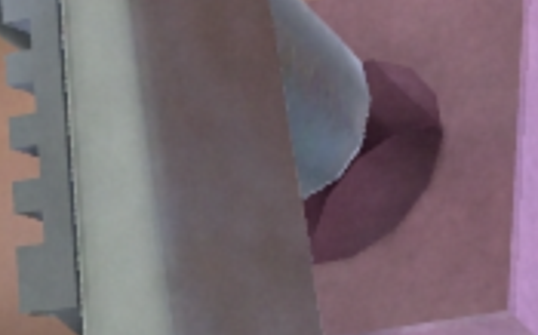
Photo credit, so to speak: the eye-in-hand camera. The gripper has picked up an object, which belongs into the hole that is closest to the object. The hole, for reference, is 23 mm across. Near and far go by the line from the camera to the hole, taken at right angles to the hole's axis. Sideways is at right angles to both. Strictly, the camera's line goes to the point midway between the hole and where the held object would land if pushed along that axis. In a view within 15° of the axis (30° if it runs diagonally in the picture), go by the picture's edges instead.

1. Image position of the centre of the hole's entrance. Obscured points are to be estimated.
(339, 159)

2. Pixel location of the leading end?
(294, 124)

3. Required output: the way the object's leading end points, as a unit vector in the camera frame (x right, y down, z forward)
[0.52, 0.42, 0.74]

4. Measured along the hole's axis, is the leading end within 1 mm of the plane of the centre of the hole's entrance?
no

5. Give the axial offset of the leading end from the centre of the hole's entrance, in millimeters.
7.9

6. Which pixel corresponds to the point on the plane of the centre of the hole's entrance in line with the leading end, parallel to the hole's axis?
(339, 165)

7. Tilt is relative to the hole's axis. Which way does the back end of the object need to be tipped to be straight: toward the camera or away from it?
The back end needs to be tipped away from the camera.
